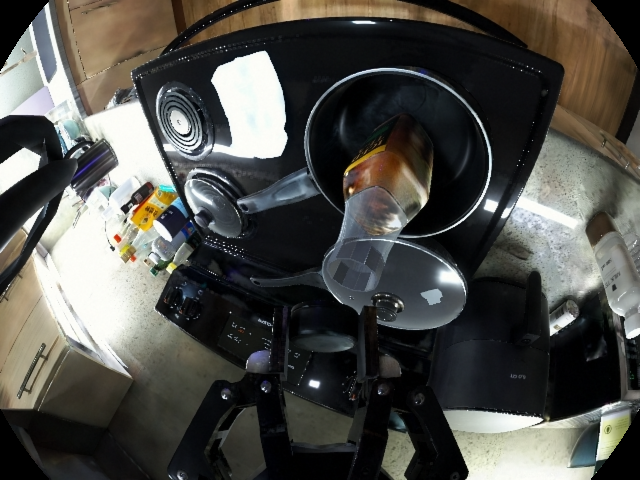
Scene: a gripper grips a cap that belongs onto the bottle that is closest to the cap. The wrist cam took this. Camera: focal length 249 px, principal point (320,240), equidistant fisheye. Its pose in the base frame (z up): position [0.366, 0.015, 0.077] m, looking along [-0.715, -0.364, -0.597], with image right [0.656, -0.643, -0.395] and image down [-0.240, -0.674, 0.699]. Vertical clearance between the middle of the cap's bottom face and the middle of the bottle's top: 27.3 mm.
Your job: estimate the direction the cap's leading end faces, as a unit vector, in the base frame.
[-0.26, 0.23, -0.94]
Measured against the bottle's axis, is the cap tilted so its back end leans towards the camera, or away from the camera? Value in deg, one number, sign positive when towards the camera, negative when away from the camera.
4
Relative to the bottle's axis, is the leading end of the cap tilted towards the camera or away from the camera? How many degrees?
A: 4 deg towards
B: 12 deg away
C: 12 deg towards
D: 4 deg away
D
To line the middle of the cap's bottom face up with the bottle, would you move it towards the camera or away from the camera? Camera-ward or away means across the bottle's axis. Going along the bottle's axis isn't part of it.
Towards
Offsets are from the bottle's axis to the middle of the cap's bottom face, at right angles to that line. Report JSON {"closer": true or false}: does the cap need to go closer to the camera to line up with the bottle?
{"closer": true}
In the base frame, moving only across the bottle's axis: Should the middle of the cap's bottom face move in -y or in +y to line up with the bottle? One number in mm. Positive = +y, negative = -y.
-0.3
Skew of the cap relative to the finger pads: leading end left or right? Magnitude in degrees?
2 deg right
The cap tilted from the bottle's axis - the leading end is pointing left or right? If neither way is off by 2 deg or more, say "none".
Left
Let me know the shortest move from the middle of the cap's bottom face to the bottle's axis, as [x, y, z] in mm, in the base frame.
[8.8, -0.3, 0.0]
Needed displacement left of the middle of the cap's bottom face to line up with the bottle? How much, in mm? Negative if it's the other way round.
-5.6
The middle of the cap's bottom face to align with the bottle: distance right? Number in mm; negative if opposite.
5.6
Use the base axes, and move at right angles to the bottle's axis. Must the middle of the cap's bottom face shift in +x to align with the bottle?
Yes
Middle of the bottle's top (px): (351,275)
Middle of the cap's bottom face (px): (325,313)
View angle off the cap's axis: 65 deg
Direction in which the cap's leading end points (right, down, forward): [0.05, -0.75, 0.66]
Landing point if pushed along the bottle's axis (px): (341,277)
